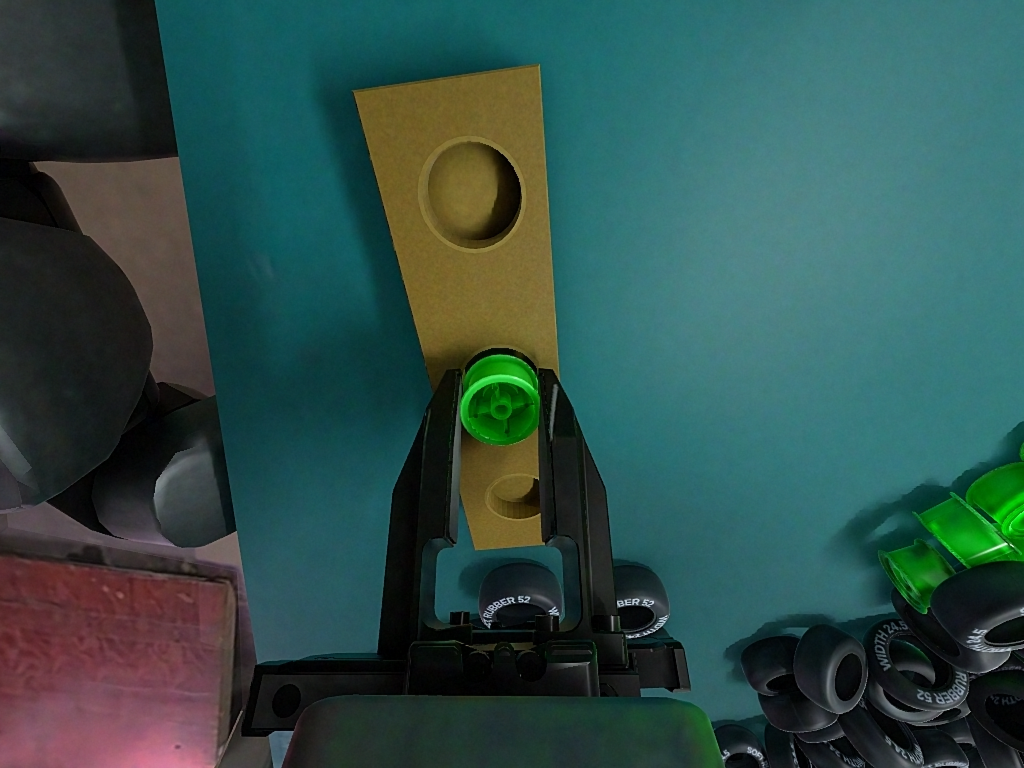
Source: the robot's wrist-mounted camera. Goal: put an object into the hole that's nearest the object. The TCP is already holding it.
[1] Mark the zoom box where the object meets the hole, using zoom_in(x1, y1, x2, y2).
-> zoom_in(450, 300, 590, 440)
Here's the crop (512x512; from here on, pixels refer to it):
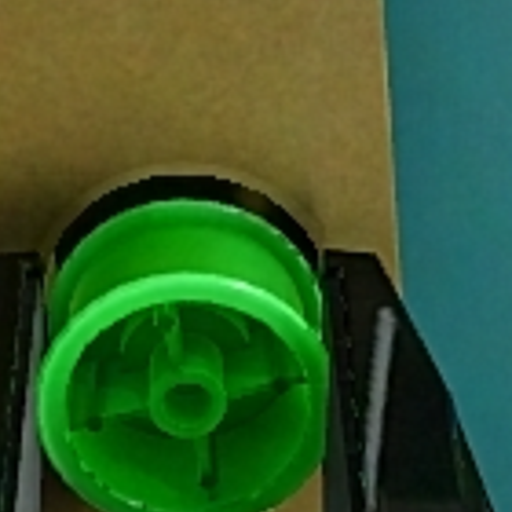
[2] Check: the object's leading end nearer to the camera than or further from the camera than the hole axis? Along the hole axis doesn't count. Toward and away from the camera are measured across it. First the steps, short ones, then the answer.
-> Leading end at (185,323), hole at (185,298)
Gap along the axis ≈ 1.4 mm
Pushed straight in, it lands at (185,315)
Its miss has a component of 16.3 px further from the camera
Scale that way ≈ 8.66 px/mm
Offset = 16.3 / 8.66 = 1.9 mm
So: further
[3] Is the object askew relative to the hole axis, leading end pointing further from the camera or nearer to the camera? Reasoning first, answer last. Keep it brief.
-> If it were straight, the object would be seen about 34° from end-on
It's seen about 29° from end-on
Its tail end leans 34 - 29 = 5° nearer to the camera, so its leading end points further from the camera
So: further
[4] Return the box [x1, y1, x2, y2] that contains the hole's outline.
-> [44, 174, 326, 411]
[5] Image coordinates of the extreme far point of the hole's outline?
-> (183,411)
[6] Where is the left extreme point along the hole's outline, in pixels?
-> (44,295)
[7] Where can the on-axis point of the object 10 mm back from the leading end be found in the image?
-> (186,376)
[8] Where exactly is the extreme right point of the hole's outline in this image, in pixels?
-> (326,302)
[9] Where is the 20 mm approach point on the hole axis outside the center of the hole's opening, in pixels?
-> (182,426)
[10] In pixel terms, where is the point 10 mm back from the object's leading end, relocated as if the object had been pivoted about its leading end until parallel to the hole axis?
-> (184,384)
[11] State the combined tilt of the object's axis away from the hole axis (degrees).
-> 5°
